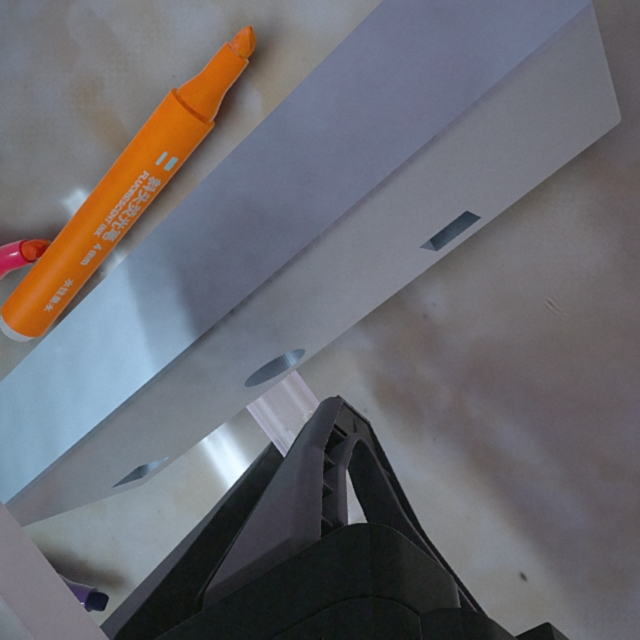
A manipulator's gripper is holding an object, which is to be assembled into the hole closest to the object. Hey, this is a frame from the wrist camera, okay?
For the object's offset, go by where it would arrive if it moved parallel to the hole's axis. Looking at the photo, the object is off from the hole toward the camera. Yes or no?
No

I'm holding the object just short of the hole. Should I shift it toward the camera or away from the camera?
I should shift it toward the camera.

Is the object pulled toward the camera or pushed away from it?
pushed

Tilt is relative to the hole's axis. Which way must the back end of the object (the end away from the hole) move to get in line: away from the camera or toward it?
Toward it

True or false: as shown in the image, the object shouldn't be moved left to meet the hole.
True

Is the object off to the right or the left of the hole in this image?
The left

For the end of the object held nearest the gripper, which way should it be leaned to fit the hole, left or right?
left
